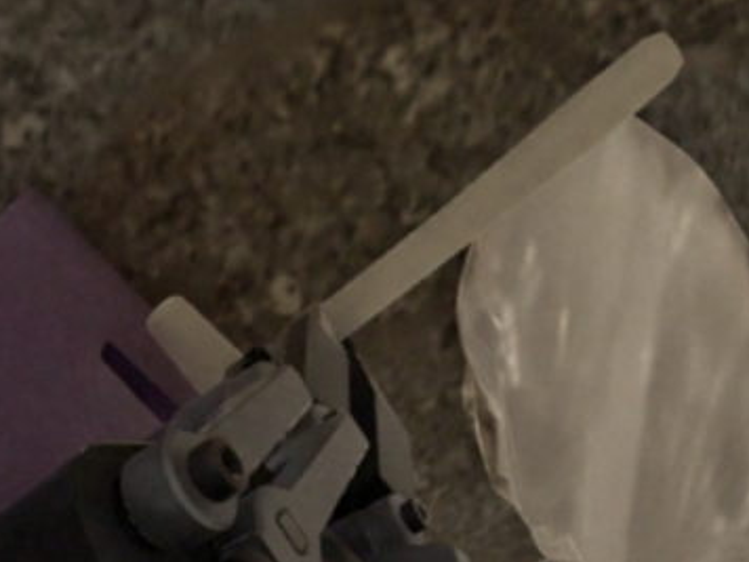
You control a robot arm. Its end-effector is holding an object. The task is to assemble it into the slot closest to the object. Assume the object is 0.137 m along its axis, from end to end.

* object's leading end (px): (216, 410)
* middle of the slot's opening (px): (187, 431)
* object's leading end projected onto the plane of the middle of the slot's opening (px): (200, 422)
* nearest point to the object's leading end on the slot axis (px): (204, 419)
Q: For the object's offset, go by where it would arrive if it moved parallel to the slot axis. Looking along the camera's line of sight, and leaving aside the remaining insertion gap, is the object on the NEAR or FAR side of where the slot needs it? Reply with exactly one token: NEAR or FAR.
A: FAR
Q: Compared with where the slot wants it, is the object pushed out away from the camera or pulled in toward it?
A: Pushed out
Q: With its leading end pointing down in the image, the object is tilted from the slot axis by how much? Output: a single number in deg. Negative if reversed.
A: -1
